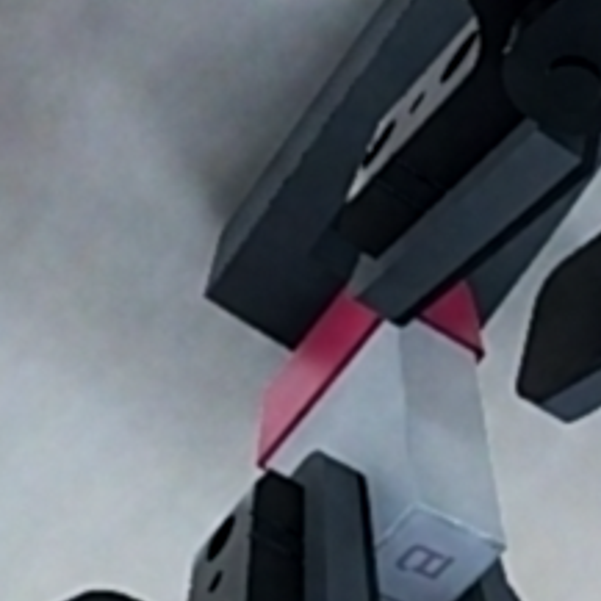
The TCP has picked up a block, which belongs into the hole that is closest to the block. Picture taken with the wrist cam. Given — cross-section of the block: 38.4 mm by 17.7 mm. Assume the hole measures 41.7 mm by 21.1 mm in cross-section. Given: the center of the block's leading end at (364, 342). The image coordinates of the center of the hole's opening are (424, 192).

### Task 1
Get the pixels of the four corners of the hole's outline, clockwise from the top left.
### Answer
(444, 60), (542, 128), (405, 316), (305, 255)
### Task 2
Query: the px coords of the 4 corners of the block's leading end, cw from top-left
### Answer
(386, 234), (471, 287), (344, 437), (261, 392)
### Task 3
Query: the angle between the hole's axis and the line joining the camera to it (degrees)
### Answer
17 deg
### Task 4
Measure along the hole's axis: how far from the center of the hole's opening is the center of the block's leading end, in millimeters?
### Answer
5.1 mm
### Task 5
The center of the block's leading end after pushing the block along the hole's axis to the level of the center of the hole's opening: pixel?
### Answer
(362, 330)
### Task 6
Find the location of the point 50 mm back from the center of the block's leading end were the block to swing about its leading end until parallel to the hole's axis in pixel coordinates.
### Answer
(386, 495)
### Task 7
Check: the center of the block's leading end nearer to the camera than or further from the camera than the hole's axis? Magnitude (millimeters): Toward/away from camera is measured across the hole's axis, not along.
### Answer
Further, 22.6 mm
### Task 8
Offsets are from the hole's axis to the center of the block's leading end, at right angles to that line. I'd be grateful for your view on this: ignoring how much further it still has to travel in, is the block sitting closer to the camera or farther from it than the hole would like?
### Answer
farther
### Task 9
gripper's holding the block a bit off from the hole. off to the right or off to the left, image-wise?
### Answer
to the left
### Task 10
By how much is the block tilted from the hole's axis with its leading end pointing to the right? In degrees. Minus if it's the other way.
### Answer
3
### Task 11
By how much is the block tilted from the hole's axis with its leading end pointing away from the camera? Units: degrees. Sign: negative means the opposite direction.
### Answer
-6
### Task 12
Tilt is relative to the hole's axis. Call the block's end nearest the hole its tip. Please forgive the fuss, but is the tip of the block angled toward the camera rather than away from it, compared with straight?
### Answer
Yes
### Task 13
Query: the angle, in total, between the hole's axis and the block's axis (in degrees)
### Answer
7 deg
